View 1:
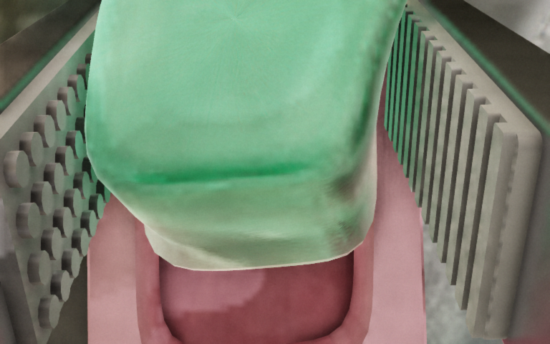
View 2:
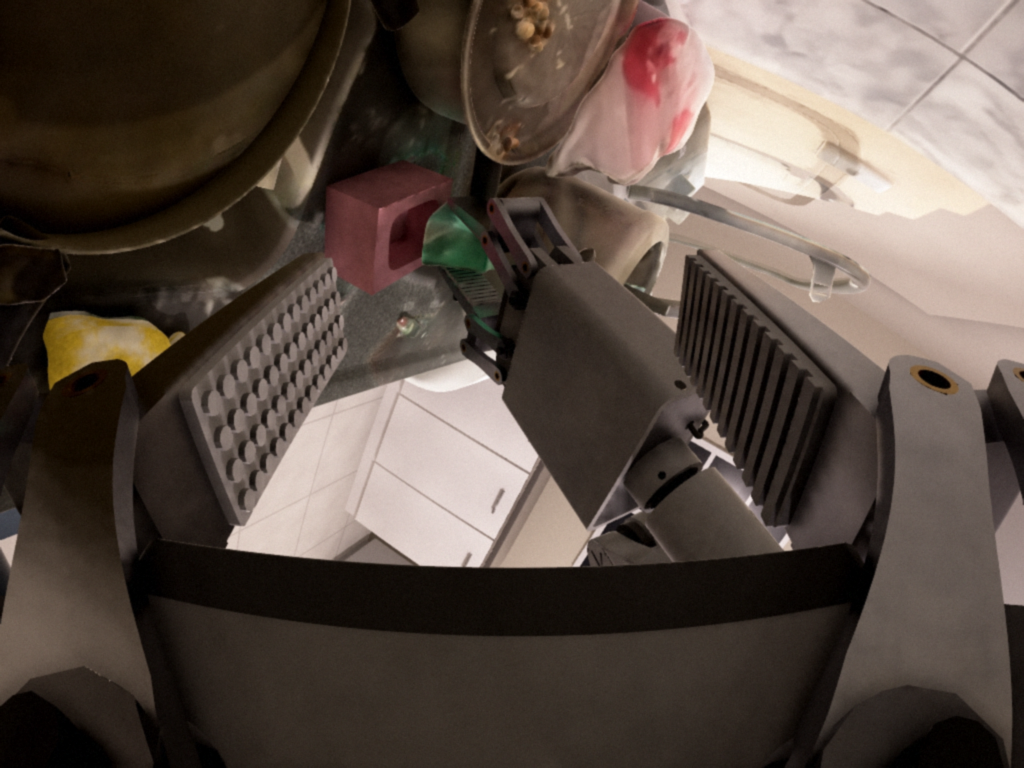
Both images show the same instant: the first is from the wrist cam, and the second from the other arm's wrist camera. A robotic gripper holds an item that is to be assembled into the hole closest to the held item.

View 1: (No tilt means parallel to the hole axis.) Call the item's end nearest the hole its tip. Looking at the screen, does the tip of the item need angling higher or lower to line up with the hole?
Higher

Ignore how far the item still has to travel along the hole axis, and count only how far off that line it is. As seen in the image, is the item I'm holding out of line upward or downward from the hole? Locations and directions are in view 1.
upward

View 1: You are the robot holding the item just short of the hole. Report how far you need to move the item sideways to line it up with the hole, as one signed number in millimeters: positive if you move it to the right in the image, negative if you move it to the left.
-0.9 mm

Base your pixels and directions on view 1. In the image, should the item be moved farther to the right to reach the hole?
No

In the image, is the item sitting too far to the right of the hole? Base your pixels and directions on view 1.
Yes
